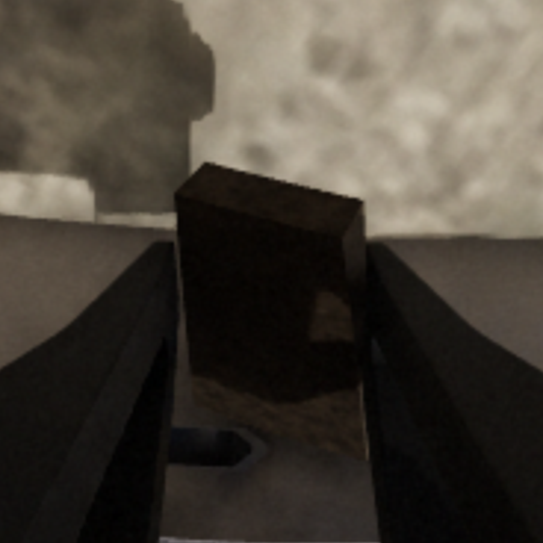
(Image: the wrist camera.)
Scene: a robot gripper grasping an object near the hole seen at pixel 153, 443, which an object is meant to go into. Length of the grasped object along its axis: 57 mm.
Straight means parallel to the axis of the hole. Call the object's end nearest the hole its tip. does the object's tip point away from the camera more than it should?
no
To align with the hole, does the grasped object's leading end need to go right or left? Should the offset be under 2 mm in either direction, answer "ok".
Left
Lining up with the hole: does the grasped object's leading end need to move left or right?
Left
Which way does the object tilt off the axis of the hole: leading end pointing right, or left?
Right
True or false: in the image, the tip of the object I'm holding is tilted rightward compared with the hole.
True
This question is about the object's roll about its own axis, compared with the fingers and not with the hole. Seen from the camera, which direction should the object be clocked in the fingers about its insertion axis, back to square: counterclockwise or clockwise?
counterclockwise
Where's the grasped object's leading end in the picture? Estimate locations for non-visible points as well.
x=278, y=432
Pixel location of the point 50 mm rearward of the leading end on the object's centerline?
x=273, y=232
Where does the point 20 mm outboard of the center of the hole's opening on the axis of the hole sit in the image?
x=146, y=386
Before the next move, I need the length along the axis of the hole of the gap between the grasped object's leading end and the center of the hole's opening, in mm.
5.0 mm
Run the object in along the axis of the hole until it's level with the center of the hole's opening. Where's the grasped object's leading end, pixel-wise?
x=277, y=445
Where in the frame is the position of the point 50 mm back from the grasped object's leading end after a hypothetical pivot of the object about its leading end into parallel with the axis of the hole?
x=299, y=248
